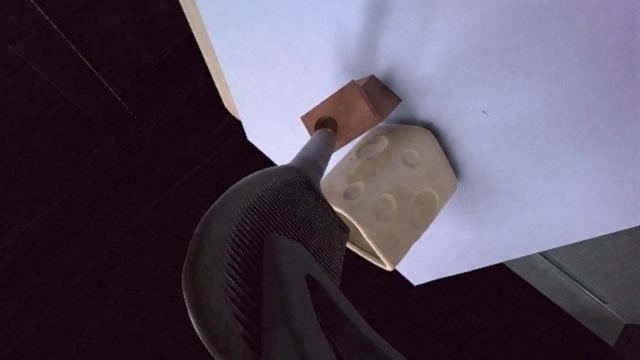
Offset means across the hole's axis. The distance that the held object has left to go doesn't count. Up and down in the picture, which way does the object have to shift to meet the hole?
Up
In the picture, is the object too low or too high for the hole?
It's too low in the picture.
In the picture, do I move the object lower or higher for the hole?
Move it higher in the picture.
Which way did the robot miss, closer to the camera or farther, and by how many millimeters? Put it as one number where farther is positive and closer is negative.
-7 mm
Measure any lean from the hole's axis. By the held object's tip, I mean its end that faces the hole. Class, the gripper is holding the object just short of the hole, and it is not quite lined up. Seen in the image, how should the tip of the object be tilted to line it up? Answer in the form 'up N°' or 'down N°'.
down 12°
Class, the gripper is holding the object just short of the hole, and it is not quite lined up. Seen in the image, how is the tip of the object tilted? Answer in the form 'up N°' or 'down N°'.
up 12°
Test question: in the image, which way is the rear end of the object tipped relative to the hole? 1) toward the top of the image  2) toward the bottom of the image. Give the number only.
2
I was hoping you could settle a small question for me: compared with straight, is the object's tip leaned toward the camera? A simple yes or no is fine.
No
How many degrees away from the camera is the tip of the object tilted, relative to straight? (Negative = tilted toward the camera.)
17°
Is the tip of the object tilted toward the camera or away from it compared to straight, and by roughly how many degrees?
Away from the camera, 17°
